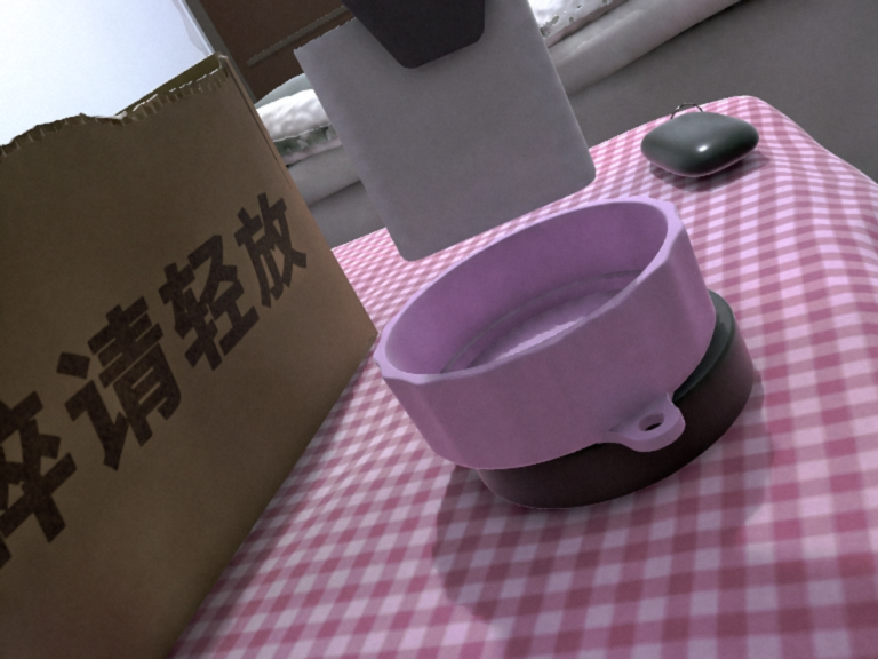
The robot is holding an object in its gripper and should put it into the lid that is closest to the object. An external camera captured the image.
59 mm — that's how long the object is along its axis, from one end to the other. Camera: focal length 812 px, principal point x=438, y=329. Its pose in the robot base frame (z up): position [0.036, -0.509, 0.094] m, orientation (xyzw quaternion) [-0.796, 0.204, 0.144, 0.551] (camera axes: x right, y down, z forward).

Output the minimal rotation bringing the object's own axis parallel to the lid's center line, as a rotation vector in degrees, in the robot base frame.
[-1, -1, 0]
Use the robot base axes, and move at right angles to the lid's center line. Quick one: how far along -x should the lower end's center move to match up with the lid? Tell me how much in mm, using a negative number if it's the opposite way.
3.0
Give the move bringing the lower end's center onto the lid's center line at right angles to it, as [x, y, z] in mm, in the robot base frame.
[-3.0, 0.0, 0.0]
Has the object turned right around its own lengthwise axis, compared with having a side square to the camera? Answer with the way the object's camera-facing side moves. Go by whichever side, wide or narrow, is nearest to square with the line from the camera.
No
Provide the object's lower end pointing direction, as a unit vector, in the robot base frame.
[-0.02, 0.01, -1.00]
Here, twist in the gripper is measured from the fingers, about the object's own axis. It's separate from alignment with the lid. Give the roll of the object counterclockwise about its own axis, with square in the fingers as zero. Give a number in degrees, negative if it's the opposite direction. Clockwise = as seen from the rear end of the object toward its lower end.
-5.6
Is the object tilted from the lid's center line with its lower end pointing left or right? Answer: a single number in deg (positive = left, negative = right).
1.1
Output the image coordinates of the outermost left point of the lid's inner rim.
x=384, y=349
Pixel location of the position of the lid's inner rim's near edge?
x=546, y=340
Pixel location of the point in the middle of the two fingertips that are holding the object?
x=444, y=49
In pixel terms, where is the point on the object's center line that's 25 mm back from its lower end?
x=445, y=91
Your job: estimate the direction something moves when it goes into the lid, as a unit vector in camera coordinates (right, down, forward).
[0.45, 0.82, 0.35]
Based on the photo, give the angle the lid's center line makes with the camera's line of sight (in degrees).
69.7 deg
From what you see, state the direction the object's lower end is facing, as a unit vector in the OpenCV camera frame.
[0.44, 0.82, 0.36]
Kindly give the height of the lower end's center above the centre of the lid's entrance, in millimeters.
15.8 mm
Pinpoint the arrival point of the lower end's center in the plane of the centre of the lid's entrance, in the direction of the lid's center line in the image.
x=532, y=275
